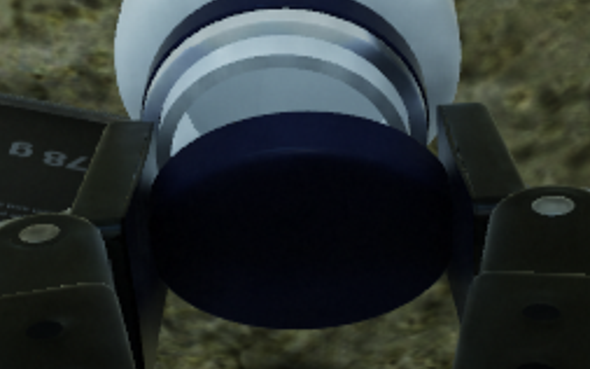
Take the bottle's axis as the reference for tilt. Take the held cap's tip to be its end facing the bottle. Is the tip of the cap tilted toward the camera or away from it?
toward
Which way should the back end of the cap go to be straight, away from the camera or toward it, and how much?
Toward the camera, 14 degrees.
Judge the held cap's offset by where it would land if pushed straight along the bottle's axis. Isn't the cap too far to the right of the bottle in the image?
Yes
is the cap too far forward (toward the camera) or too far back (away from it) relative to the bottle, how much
too far back, 3 mm
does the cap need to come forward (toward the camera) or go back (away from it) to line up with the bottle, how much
forward, 3 mm
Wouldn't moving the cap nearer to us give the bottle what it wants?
Yes
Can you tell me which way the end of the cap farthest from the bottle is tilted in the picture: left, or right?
Right
